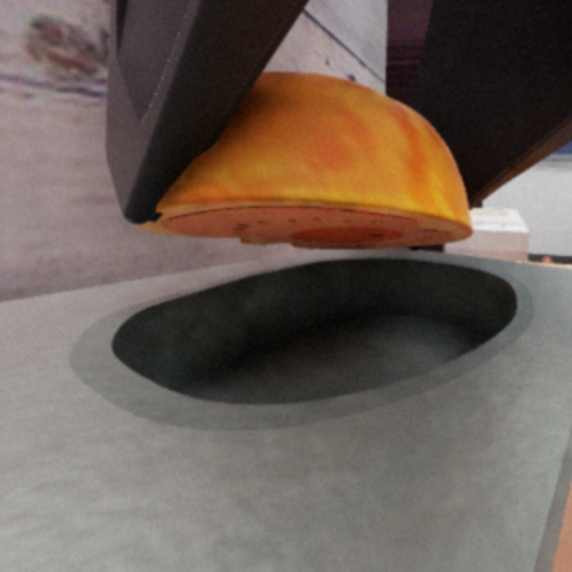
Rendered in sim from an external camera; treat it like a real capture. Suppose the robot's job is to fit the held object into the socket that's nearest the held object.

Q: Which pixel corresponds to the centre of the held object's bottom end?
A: [339, 237]
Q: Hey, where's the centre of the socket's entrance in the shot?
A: [361, 293]
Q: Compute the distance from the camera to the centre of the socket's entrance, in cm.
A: 6.7 cm
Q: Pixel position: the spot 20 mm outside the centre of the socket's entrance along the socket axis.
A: [363, 176]
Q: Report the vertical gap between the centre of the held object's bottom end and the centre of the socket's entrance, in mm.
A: 8.7
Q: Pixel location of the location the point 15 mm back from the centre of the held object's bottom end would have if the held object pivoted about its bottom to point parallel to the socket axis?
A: [340, 156]
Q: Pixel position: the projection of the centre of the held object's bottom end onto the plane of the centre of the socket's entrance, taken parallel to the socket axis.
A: [339, 283]
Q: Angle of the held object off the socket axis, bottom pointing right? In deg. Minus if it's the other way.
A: +1
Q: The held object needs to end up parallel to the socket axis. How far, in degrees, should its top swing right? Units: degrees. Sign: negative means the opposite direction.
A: +1
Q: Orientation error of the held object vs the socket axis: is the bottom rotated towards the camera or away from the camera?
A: Towards
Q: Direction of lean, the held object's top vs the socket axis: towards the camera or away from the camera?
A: Away
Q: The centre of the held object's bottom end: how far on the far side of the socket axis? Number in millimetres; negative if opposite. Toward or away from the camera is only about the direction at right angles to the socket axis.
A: +7.7
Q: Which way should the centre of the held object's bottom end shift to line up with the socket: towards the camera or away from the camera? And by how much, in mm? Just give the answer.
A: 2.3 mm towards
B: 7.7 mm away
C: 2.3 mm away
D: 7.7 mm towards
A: D
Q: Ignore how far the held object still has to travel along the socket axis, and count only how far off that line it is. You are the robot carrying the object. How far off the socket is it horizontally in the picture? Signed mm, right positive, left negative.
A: -4.0 mm
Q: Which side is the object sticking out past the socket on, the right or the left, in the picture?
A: left
